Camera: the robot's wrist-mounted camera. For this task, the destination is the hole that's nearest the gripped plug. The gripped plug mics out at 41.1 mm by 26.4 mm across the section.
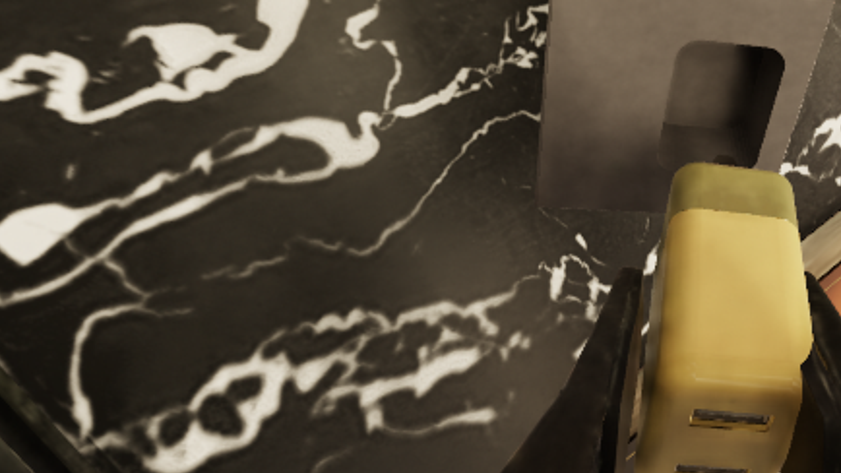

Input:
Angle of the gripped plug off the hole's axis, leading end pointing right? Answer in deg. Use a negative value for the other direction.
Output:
6
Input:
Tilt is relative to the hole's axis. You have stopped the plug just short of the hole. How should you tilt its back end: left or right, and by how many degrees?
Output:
Right, 6°
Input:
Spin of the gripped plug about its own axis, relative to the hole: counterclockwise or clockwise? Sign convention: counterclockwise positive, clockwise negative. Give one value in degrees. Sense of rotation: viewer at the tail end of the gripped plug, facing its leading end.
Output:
1
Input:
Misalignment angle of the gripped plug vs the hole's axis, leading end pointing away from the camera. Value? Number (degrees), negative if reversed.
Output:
0
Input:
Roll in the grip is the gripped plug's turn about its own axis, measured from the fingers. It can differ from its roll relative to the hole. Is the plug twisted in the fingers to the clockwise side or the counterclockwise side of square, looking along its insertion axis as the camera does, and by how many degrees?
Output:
the clockwise side, 6 degrees
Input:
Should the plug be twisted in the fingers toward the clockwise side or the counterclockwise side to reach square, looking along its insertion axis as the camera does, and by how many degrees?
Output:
the counterclockwise side, 6 degrees
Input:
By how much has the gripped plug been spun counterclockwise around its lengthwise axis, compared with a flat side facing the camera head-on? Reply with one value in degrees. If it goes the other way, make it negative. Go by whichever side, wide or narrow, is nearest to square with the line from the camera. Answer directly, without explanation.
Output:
-11
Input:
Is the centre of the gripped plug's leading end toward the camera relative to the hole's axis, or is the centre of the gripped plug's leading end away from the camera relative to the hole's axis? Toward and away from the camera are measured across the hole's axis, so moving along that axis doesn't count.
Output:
Away
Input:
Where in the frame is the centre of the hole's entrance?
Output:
(718, 112)
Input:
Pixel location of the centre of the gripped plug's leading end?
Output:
(719, 175)
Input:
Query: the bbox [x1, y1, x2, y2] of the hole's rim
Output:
[653, 37, 790, 176]
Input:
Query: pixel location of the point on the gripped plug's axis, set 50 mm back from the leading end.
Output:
(720, 376)
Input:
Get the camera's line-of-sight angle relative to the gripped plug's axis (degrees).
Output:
45°
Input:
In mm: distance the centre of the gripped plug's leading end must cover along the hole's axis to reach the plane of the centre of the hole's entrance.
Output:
8.4 mm
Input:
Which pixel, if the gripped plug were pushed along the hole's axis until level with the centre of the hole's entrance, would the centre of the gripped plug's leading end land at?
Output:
(716, 152)
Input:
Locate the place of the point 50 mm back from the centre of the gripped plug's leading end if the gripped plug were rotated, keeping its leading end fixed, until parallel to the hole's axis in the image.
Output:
(749, 372)
